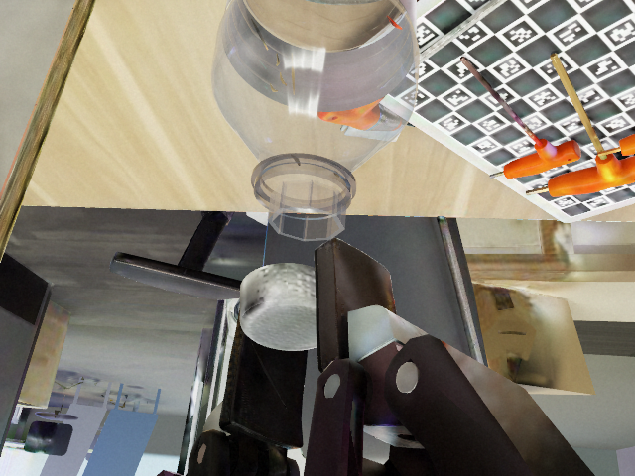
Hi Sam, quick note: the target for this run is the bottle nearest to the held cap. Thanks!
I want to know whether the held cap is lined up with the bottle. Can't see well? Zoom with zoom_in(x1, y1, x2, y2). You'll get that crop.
zoom_in(170, 210, 380, 420)
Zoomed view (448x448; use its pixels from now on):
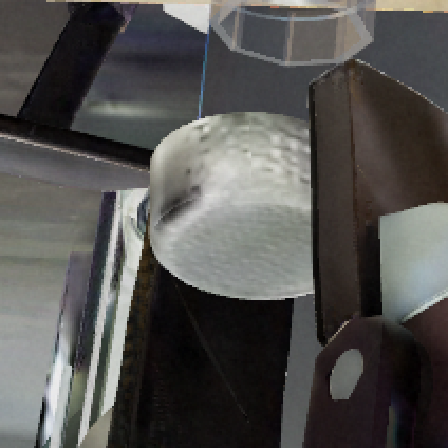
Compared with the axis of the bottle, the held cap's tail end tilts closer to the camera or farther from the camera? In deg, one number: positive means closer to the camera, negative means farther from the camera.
15
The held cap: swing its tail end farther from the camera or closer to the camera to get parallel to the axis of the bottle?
farther
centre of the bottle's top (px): (291,31)
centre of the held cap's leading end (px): (255,173)
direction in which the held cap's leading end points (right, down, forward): [-0.01, -0.77, 0.64]
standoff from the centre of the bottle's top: 17.9 mm
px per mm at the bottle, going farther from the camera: 3.5
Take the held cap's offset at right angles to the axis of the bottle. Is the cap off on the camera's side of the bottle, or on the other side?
the other side
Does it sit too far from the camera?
Yes.
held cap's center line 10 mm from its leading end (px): (253,242)
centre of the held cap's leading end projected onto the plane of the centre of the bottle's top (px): (269,47)
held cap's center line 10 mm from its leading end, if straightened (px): (246,250)
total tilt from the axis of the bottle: 15°
